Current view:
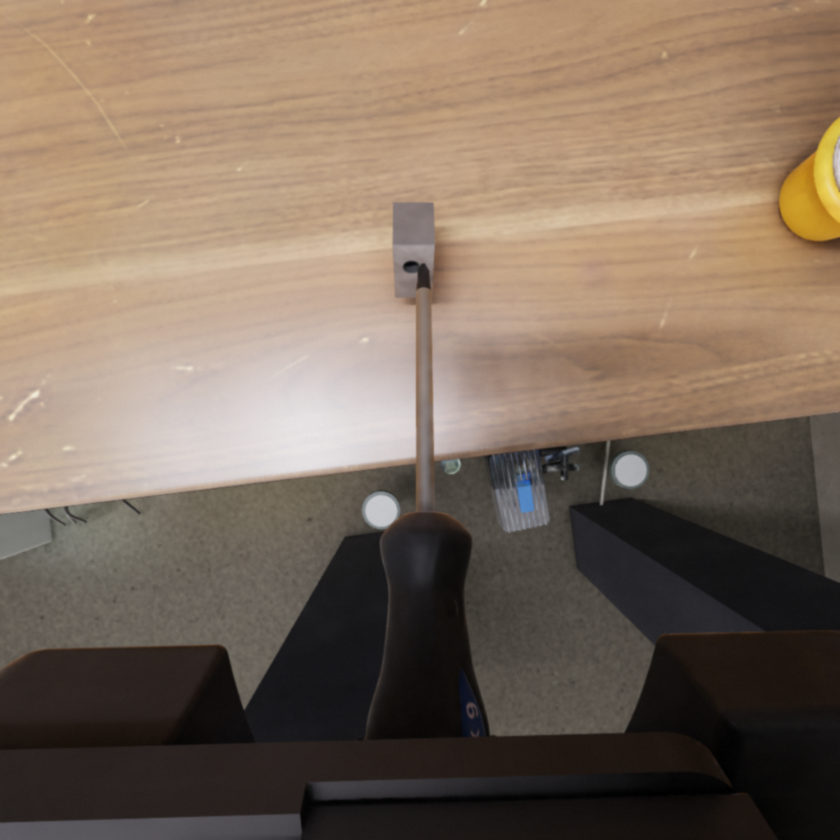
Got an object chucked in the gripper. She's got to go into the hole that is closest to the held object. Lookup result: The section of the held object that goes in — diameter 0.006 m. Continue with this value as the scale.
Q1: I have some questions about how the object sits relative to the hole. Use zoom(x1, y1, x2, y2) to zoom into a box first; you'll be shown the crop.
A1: zoom(380, 220, 490, 330)
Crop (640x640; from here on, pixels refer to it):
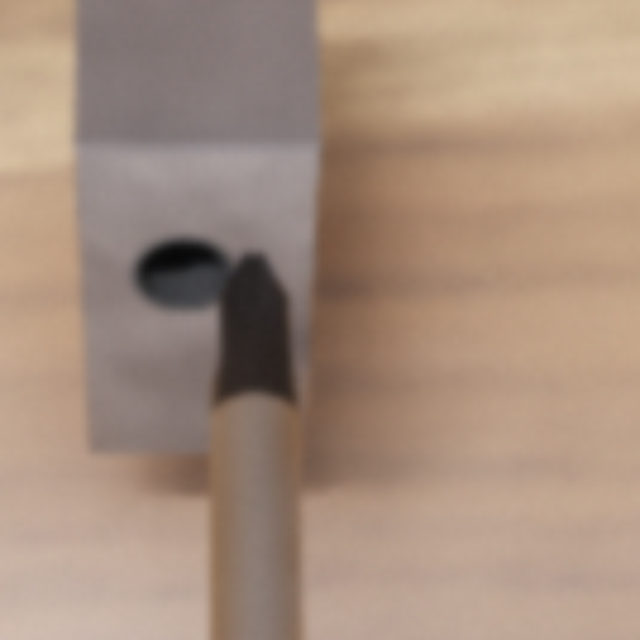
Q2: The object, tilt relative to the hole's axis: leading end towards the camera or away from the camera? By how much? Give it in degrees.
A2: 1° towards
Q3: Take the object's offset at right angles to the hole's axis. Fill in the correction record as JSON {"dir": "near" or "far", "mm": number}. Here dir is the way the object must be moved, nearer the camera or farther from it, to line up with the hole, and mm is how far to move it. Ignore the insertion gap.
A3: {"dir": "far", "mm": 7.3}
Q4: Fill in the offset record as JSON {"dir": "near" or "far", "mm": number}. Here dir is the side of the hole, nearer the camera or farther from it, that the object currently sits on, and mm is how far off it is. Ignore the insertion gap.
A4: {"dir": "near", "mm": 7.3}
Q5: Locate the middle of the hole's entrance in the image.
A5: (184, 275)
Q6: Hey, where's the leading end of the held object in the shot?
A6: (253, 258)
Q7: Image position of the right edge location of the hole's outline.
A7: (231, 274)
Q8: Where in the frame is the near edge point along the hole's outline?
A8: (183, 241)
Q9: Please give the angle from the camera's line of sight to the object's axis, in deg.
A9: 49
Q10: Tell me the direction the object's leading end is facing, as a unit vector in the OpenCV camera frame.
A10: [0.00, -0.91, 0.41]
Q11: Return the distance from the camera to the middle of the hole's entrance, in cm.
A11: 22.3 cm
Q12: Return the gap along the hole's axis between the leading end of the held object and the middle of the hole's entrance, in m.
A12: 0.0052
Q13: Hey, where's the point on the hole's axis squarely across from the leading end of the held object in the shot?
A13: (184, 332)
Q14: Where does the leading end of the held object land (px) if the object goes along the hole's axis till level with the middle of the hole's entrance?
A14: (252, 200)
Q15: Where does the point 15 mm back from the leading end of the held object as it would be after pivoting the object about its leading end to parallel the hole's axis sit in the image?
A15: (256, 431)
